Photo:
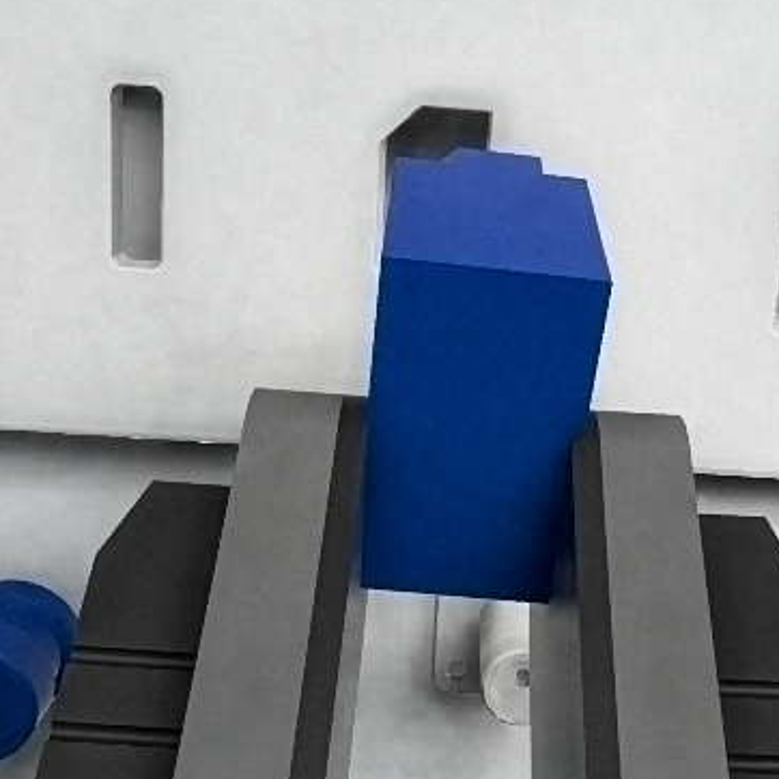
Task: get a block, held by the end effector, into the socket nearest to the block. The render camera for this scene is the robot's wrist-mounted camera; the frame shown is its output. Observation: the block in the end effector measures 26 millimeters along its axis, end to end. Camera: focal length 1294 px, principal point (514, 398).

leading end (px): (471, 259)
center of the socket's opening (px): (431, 210)
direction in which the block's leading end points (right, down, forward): [-0.03, -0.48, 0.88]
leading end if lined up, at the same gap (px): (420, 259)
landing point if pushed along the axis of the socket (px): (471, 210)

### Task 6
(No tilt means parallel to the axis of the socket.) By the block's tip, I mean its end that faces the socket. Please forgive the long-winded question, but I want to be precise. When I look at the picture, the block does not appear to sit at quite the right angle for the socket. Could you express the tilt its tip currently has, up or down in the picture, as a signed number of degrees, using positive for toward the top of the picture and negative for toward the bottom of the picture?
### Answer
+13.1°

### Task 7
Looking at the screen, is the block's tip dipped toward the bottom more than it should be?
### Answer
No
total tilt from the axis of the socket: 13.1 degrees
